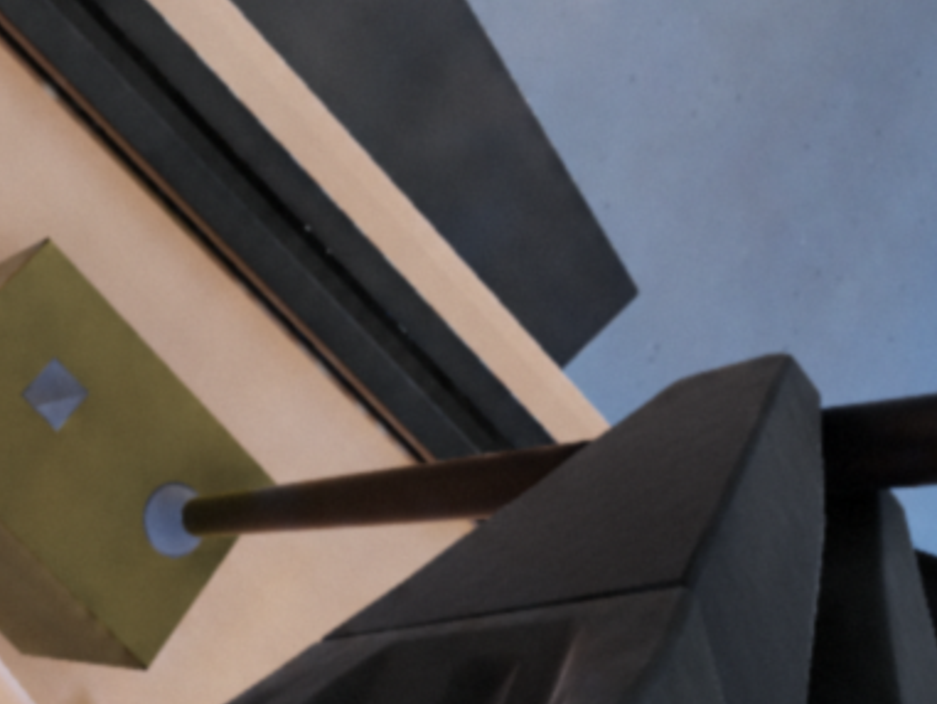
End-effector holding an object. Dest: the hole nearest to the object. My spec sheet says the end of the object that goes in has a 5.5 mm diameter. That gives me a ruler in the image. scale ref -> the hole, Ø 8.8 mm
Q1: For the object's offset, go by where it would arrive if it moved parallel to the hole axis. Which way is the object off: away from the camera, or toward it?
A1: toward
